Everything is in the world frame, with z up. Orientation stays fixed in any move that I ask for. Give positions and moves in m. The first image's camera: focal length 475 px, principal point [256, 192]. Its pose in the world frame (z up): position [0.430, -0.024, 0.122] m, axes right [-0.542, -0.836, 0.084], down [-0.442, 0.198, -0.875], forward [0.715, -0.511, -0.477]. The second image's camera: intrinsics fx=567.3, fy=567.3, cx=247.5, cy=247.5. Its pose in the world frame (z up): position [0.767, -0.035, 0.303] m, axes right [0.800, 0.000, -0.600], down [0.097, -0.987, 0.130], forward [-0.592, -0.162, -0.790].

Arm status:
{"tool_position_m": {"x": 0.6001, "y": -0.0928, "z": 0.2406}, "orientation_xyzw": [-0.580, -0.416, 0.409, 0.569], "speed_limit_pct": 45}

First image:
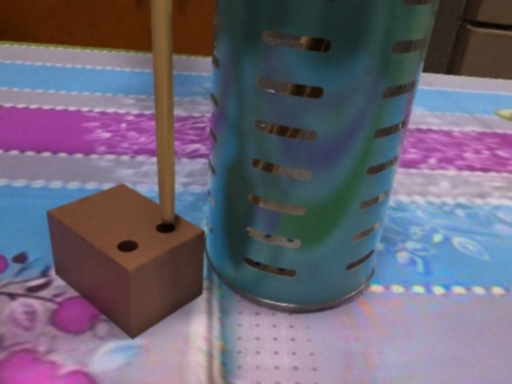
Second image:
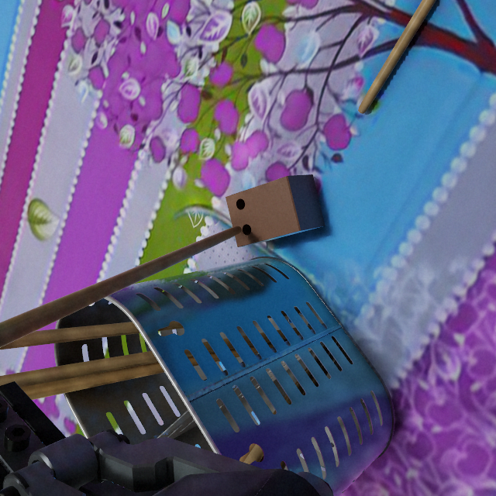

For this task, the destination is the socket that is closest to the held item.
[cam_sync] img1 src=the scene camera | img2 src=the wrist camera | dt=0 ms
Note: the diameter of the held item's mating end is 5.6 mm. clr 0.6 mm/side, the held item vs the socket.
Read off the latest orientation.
[-0.580, -0.416, 0.409, 0.569]

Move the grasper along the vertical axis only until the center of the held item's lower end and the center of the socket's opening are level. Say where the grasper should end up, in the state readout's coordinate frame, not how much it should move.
{"x": 0.6001, "y": -0.0928, "z": 0.2369}

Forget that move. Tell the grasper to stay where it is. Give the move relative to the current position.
{"x": 0.0000, "y": 0.0000, "z": 0.0000}
